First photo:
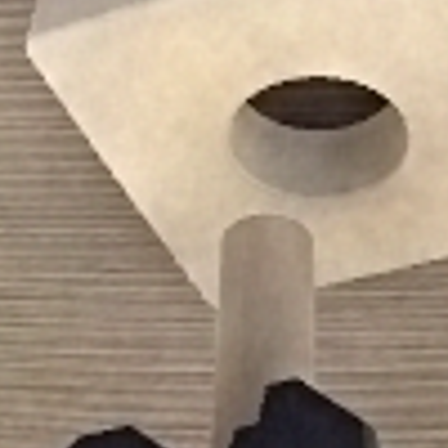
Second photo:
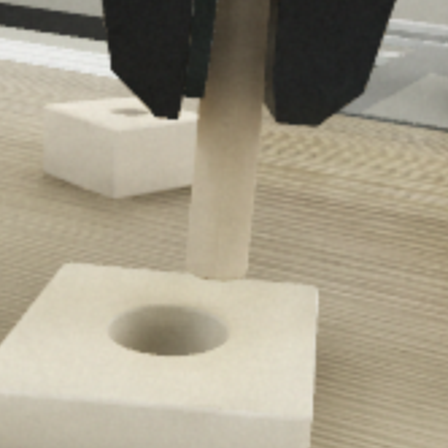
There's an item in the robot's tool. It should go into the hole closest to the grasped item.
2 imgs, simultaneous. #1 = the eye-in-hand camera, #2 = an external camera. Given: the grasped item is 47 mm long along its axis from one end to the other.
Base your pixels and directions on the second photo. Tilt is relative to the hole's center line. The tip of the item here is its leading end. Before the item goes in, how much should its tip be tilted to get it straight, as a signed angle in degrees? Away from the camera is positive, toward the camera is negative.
+4°
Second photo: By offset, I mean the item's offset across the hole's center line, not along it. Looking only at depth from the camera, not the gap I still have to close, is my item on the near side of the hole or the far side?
It's on the far side.
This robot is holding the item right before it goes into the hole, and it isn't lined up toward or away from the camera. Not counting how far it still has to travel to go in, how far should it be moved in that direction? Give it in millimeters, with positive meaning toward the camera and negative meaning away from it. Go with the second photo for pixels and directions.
+1.8 mm
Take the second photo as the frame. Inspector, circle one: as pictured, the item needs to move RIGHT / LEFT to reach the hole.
Left
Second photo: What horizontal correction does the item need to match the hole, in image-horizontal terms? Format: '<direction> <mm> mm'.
left 6.4 mm
